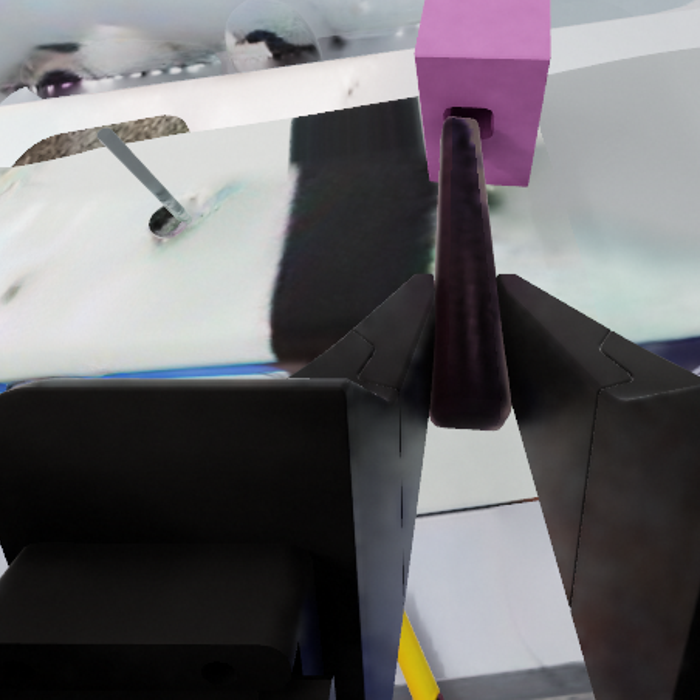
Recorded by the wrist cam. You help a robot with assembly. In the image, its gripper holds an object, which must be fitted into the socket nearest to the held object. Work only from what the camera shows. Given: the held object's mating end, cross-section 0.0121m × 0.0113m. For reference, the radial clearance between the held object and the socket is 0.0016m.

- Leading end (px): (459, 129)
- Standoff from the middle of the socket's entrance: 2 mm
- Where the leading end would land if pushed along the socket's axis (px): (459, 123)
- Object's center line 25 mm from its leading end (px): (461, 186)
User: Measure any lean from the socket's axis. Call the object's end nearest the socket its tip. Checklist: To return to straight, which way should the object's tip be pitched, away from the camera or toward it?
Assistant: The tip should be pitched 11° toward the camera.
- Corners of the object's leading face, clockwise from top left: (444, 113), (478, 116), (473, 143), (440, 140)
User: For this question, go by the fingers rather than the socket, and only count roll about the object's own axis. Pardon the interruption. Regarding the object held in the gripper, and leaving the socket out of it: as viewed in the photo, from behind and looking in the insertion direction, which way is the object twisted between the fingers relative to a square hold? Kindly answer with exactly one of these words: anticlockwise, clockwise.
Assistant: clockwise
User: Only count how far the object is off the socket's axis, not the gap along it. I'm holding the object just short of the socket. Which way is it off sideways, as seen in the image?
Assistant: Left.
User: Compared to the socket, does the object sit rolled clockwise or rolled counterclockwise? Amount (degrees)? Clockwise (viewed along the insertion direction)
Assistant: 9° clockwise
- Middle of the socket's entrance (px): (468, 123)
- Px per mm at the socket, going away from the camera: 2.2
